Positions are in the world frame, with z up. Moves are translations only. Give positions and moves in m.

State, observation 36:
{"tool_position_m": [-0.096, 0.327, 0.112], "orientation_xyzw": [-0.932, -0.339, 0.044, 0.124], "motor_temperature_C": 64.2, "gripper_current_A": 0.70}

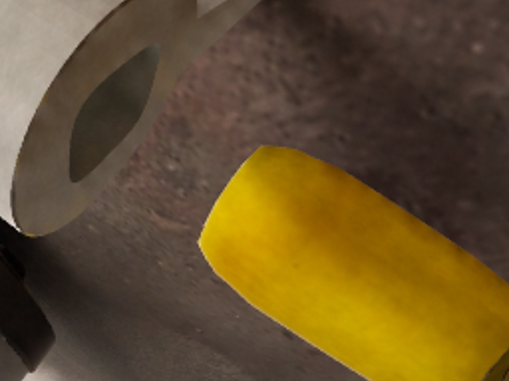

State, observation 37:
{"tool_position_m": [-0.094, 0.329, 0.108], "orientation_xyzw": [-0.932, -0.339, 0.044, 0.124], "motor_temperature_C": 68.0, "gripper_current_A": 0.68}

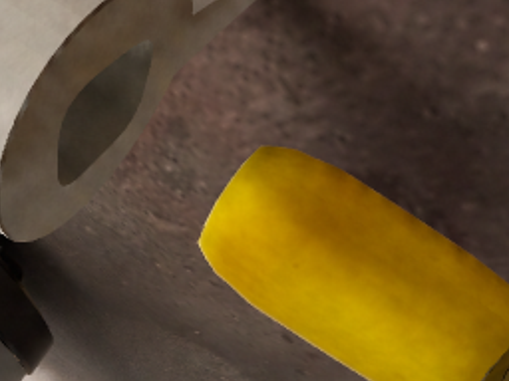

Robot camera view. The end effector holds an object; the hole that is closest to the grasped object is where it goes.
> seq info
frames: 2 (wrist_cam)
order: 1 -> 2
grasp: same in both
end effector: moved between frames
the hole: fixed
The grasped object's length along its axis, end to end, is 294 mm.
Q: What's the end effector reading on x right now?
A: -0.094 m

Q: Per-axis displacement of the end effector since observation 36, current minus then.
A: [0.002, 0.002, -0.004]

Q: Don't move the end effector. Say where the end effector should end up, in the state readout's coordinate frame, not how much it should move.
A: [-0.094, 0.329, 0.108]
